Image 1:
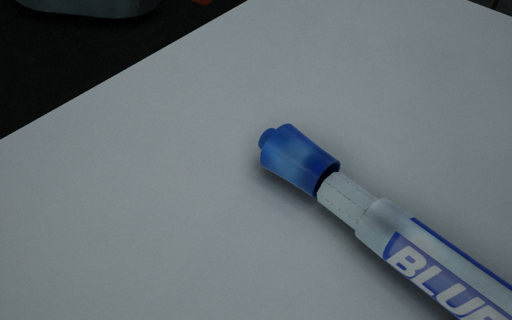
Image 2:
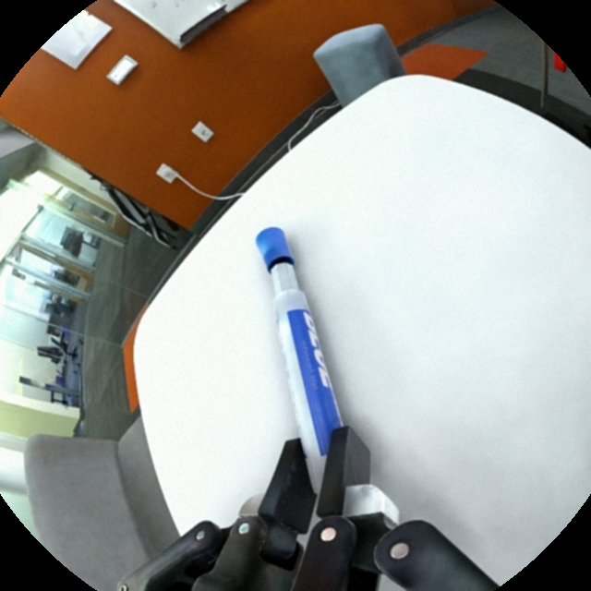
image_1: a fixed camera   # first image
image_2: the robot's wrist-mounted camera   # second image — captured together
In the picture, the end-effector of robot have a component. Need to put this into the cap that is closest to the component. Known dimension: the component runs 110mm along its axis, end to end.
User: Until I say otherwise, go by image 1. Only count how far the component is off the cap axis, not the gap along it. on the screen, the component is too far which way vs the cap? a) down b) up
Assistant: a
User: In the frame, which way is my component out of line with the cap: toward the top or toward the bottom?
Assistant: bottom
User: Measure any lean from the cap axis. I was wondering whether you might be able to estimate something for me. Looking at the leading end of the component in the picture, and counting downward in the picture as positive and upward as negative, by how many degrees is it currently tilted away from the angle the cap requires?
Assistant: -2°
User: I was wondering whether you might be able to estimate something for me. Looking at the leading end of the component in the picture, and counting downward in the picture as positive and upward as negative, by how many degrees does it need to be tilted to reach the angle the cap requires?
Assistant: +2°
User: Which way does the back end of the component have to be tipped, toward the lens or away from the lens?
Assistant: Away from the lens
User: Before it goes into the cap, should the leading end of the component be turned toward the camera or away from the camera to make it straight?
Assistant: toward
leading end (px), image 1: (329, 186)
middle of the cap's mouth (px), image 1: (326, 179)
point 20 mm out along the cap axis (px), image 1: (373, 211)
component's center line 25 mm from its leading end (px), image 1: (385, 228)
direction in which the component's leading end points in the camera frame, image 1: [-0.66, -0.52, 0.53]
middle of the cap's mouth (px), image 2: (280, 265)
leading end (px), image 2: (282, 270)
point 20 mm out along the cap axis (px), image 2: (291, 294)
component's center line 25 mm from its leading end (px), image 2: (291, 308)
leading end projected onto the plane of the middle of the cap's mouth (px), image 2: (281, 267)
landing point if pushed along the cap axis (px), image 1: (324, 183)
